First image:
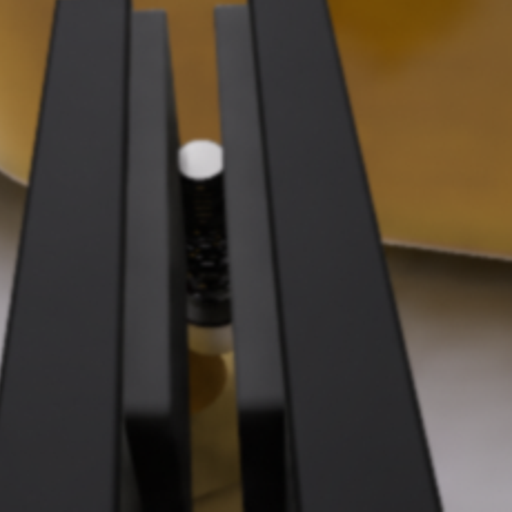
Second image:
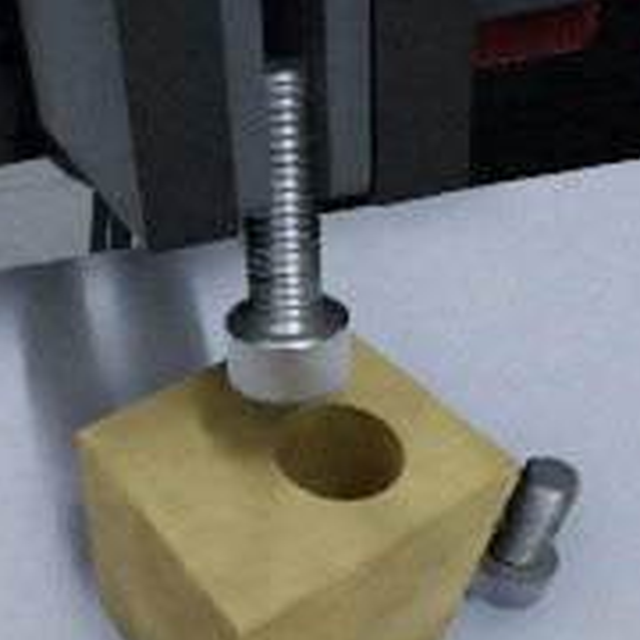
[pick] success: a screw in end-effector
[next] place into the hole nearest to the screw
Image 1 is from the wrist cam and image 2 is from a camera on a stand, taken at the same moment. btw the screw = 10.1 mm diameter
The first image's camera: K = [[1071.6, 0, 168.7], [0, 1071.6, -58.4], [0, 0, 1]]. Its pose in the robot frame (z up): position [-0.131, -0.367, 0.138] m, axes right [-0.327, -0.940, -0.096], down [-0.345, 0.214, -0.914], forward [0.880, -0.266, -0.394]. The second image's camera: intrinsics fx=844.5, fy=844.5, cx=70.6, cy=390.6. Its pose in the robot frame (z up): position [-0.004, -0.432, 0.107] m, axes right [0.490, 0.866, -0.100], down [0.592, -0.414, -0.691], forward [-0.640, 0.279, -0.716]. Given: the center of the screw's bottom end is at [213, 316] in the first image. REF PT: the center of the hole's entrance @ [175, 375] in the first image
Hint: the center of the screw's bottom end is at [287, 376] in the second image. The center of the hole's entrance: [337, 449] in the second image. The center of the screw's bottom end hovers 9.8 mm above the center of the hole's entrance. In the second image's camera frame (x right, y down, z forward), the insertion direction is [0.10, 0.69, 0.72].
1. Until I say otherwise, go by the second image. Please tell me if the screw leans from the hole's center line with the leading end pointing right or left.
right
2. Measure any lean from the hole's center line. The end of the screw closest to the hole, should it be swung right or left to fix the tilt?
It should be swung left.
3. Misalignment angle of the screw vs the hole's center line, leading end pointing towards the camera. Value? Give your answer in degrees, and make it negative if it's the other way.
+12
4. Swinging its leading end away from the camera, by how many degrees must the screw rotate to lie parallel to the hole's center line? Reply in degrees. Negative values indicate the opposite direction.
+12
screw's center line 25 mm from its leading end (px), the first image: [201, 166]
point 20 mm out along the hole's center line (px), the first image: [157, 235]
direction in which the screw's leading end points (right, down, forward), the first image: [0.07, 0.79, 0.61]
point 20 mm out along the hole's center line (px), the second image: [369, 283]
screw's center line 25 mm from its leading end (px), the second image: [277, 80]
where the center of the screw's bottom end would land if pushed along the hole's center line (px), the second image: [279, 448]
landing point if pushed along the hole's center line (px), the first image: [220, 383]
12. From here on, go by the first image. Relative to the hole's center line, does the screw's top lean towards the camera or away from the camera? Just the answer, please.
towards
